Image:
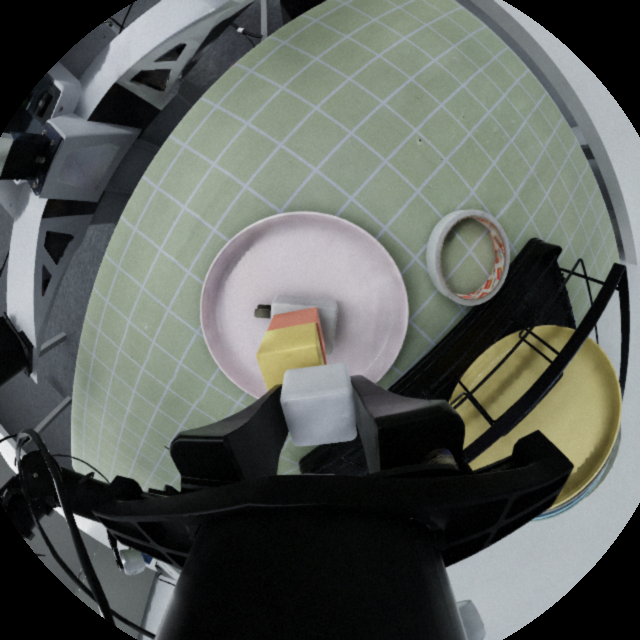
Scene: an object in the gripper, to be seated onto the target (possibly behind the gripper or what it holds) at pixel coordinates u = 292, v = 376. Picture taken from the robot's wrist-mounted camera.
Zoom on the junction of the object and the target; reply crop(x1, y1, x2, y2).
crop(230, 290, 410, 470)
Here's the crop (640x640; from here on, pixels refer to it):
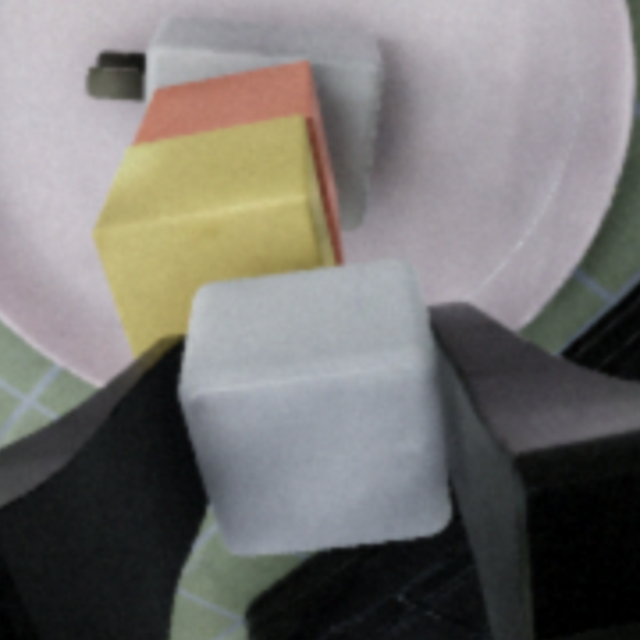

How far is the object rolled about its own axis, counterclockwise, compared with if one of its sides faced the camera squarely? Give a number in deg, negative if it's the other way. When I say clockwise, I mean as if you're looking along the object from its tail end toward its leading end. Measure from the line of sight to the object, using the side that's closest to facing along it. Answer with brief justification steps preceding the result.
Across its leading end, its midline runs from (216, 366) to (420, 342)
Square to the camera, that would run from (215, 358) to (420, 350)
So it's rolled about 6° counterclockwise
Final answer: +6

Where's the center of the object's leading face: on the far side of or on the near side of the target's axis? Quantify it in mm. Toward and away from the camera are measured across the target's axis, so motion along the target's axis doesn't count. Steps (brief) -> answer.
Leading end at (318, 355), target at (222, 309)
Gap along the axis ≈ 4.0 mm
Pushed straight on, it lands at (317, 341)
Its miss has a component of 28.3 px to the far side
Scale that way ≈ 5.18 px/mm
Offset = 28.3 / 5.18 = 5.5 mm
Final answer: far side, 5.5 mm

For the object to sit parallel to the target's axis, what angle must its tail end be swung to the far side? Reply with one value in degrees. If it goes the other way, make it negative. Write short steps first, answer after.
If it were straight, the object would be seen about 36° from end-on
It's seen about 37° from end-on
Its tail end leans 37 - 36 = 1° to the far side, so its leading end points to the near side
Final answer: -1

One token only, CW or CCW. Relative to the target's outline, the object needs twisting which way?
CCW
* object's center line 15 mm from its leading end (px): (320, 417)
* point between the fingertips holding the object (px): (319, 383)
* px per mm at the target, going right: 6.4
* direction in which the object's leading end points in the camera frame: [-0.03, -0.36, 0.93]
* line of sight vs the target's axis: 33°
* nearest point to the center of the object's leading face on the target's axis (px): (220, 323)
